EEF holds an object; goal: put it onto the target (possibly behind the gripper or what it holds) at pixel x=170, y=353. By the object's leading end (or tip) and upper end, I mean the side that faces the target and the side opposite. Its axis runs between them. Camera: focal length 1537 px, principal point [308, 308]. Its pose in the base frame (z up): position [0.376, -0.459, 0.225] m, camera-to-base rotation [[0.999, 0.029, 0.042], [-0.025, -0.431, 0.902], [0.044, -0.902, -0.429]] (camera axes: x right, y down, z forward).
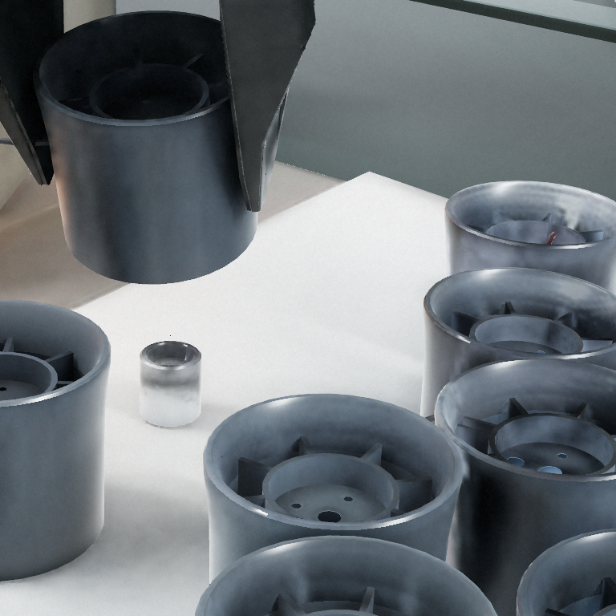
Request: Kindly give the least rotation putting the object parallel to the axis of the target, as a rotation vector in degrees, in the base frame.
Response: [-13, 4, 0]
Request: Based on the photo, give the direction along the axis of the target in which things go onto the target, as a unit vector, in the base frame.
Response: [0.00, 0.00, -1.00]
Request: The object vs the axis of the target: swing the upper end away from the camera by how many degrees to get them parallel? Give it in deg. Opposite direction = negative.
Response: 13
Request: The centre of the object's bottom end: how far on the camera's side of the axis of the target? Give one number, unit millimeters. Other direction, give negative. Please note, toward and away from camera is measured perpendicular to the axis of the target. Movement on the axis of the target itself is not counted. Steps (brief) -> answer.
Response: Leading end at [161, 225], target at [170, 353]
Gap along the axis ≈ 42.9 mm
Pushed straight on, it lands at [161, 365]
Its miss has a component of 12.2 px closer to the camera
Scale that way ≈ 1.62 px/mm
Offset = 12.2 / 1.62 = 7.5 mm
=> 7.5
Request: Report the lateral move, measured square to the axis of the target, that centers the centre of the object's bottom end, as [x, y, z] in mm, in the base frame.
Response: [2.3, 7.7, 0.0]
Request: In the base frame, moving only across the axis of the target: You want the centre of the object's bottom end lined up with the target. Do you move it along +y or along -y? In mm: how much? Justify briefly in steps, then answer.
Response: Move right ≈ 2.8 mm, along [1.00, 0.06, 0.00]
Move farther from the camera ≈ 7.5 mm, along [-0.06, 1.00, 0.00]
y: 2.8 × 0.06 + 7.5 × 1.0 = 7.7 mm
=> +y, 7.7 mm
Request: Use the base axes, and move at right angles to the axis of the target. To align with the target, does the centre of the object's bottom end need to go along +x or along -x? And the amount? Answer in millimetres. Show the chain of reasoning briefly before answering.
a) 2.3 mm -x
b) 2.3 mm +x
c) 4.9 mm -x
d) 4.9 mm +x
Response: Move right ≈ 2.8 mm, along [1.00, 0.06, 0.00]
Move farther from the camera ≈ 7.5 mm, along [-0.06, 1.00, 0.00]
x: 2.8 × 1.0 + 7.5 × -0.06 = 2.3 mm
=> b
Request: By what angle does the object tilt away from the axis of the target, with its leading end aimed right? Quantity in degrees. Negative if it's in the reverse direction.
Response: 5
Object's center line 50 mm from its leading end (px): [146, 64]
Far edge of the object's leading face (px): [160, 172]
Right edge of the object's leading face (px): [257, 220]
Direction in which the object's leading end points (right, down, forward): [0.02, 0.78, 0.63]
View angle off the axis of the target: 63°
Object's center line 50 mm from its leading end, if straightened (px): [162, 46]
